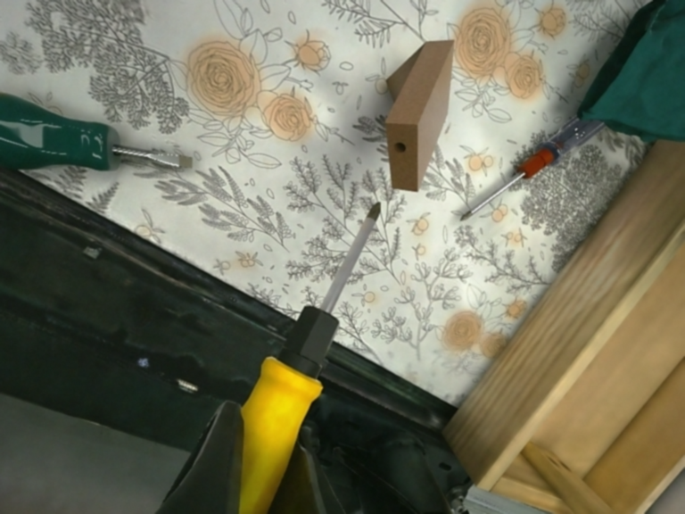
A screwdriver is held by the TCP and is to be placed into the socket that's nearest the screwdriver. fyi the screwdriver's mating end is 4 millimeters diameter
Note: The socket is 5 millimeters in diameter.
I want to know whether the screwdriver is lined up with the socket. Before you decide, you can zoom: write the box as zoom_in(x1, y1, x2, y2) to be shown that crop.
zoom_in(290, 110, 470, 290)
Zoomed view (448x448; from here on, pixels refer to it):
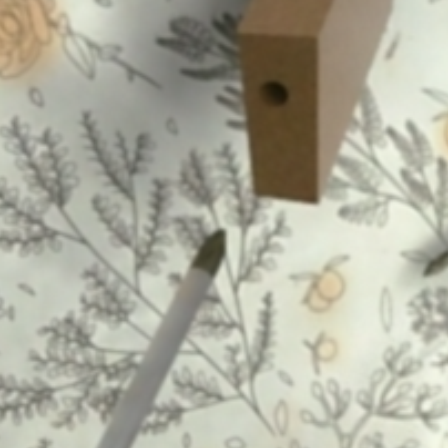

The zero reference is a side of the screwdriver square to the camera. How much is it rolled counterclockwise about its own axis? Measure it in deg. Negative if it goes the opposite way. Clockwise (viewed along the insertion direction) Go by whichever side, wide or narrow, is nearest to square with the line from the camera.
23.8

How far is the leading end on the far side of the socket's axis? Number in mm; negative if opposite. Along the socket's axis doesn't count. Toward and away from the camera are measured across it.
0

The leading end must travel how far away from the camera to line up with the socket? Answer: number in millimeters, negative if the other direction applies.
0

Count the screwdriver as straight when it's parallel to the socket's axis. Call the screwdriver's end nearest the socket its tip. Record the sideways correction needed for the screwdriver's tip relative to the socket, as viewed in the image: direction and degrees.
Left, 2.3°

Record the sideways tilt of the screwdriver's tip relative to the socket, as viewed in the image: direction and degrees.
Right, 2.3°
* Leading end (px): [223, 230]
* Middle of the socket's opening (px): [273, 94]
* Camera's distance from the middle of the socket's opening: 12.6 cm
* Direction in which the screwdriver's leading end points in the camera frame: [0.43, -0.83, 0.37]
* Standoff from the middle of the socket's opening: 29 mm
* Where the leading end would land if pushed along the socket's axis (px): [281, 98]
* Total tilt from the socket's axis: 3.6 degrees
